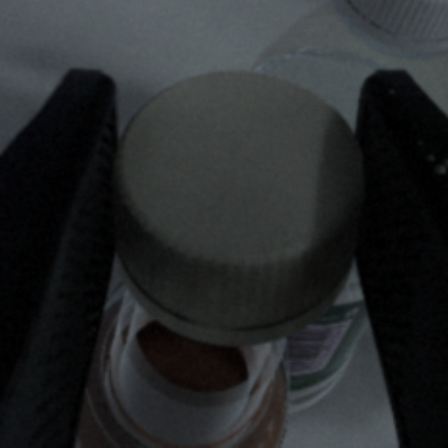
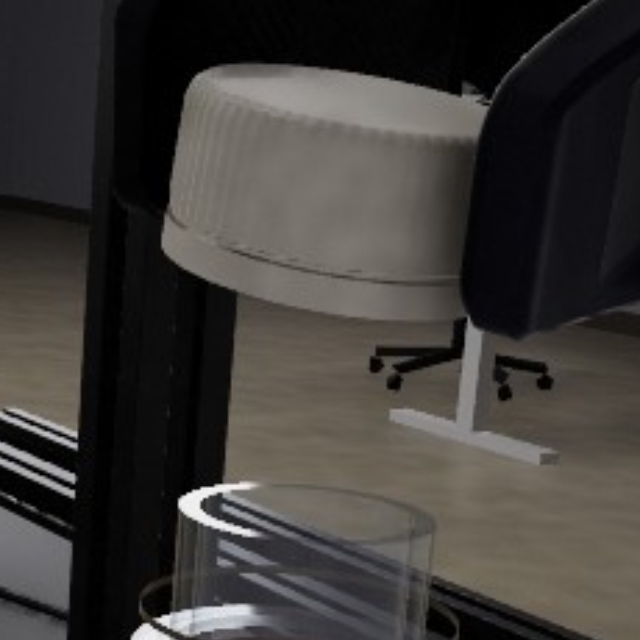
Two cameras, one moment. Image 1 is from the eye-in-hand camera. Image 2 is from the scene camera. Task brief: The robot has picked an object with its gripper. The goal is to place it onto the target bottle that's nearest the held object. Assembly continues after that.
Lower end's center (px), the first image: [235, 233]

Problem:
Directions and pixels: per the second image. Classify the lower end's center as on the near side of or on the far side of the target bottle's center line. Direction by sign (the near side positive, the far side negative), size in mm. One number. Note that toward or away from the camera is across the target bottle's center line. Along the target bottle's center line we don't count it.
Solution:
0.2
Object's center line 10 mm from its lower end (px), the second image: [346, 162]
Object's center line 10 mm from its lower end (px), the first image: [238, 185]
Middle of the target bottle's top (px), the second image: [307, 512]
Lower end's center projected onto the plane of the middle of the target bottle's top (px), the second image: [304, 512]

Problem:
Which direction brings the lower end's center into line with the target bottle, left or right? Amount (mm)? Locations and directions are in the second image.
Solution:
0.2 mm right

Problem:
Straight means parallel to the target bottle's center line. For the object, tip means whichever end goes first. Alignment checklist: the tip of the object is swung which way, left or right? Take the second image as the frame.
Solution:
left
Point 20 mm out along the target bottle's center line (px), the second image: [325, 308]
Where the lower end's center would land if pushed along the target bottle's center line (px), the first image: [205, 318]
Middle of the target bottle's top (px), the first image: [204, 319]

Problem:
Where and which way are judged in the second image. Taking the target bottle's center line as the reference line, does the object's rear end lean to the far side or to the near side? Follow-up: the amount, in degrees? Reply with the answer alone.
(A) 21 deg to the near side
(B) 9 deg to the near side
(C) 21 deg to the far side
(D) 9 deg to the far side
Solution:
B

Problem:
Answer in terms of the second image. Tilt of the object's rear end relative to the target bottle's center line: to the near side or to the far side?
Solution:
Near side
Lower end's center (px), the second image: [326, 267]
